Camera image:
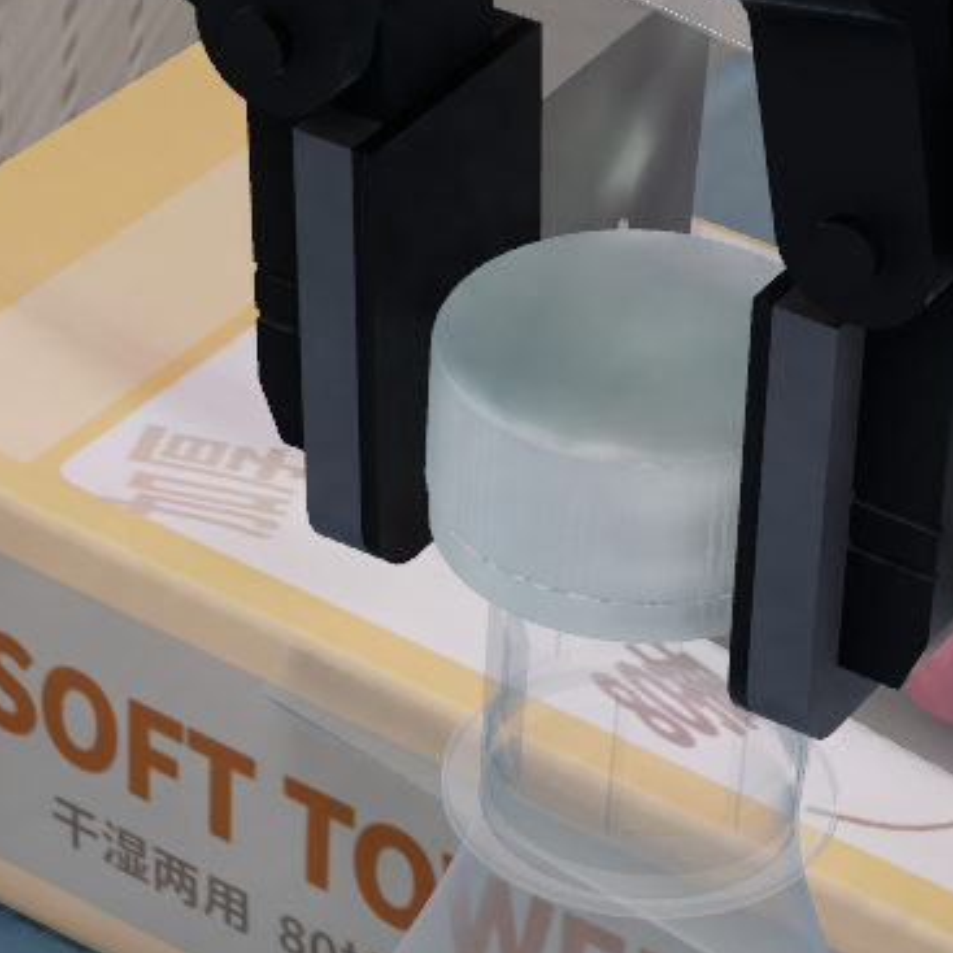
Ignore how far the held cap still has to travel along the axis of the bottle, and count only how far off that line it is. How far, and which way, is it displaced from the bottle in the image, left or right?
2.3 mm left
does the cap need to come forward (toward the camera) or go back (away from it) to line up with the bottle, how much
back, 0.7 mm
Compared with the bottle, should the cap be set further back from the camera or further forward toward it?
Further back
